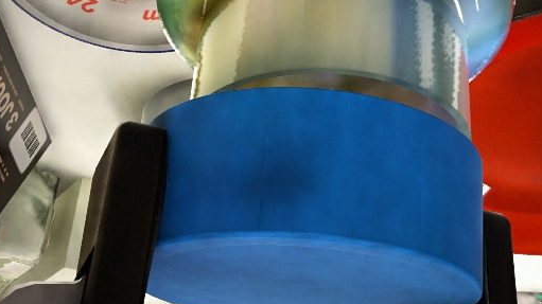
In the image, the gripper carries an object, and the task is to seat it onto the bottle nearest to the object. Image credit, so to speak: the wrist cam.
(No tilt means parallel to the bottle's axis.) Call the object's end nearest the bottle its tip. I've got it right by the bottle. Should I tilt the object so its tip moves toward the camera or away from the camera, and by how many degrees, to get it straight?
Tip away from the camera, 3°

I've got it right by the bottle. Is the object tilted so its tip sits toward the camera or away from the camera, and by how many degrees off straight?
Tip toward the camera, 3°

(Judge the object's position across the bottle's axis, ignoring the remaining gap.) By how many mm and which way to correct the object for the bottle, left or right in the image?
3 mm right

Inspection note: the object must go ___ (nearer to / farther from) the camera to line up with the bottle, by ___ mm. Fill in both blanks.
Farther from, 4 mm

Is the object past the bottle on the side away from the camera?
No

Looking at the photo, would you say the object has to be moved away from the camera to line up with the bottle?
Yes
